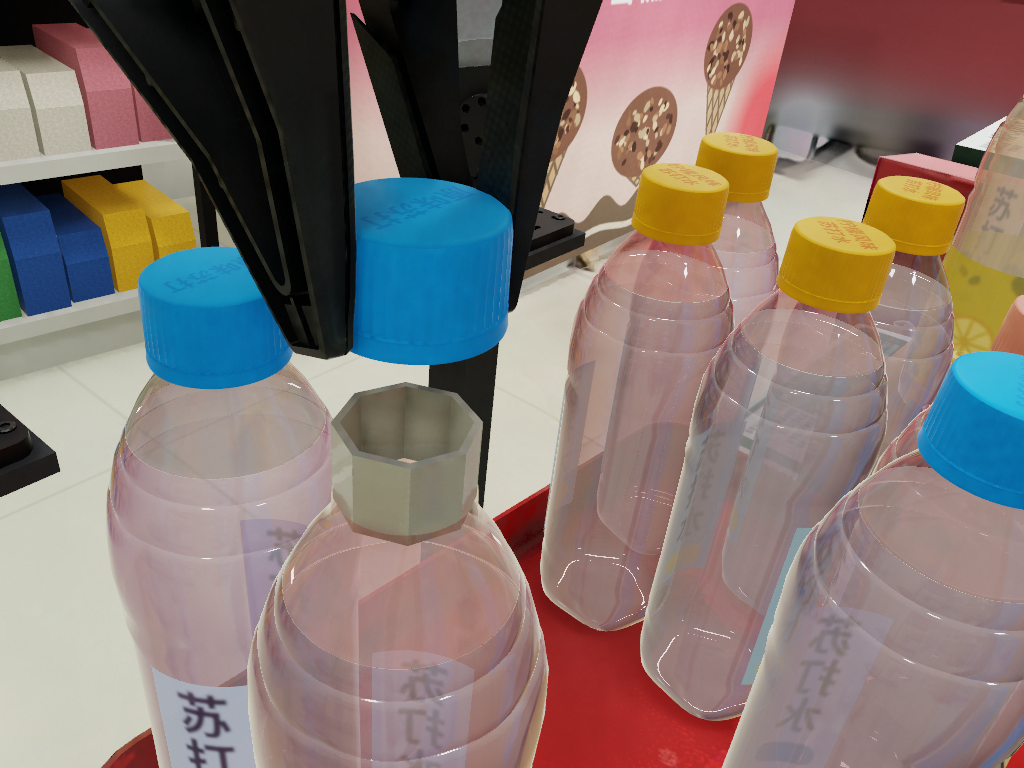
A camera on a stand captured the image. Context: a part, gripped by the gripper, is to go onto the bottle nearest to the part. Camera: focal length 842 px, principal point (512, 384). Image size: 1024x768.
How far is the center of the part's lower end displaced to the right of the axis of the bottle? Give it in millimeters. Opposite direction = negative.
0.6

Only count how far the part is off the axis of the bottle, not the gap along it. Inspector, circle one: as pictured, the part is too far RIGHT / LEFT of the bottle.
Right

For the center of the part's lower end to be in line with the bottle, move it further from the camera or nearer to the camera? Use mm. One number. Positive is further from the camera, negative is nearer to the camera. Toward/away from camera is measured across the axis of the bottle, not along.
-7.7

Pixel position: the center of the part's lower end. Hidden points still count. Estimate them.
(415, 317)

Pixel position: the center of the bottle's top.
(407, 422)

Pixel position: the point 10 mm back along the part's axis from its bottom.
(416, 262)

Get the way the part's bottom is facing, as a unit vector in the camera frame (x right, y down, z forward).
[-0.09, 0.85, 0.52]

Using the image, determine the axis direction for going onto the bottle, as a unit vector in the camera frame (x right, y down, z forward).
[-0.09, 0.84, 0.53]

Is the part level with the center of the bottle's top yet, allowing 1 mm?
no

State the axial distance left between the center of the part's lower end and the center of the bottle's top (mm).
16.0 mm

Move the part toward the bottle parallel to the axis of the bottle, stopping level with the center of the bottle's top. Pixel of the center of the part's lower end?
(412, 397)
